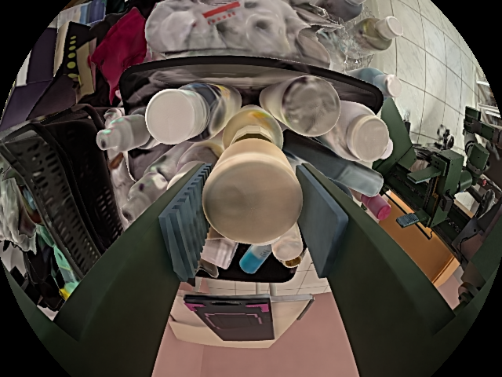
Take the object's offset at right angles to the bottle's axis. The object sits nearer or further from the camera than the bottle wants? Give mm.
Further, 2.1 mm.
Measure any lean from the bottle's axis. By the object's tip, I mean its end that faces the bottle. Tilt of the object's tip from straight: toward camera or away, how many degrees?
Away, 2°
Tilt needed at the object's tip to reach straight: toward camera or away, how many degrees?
Toward, 2°
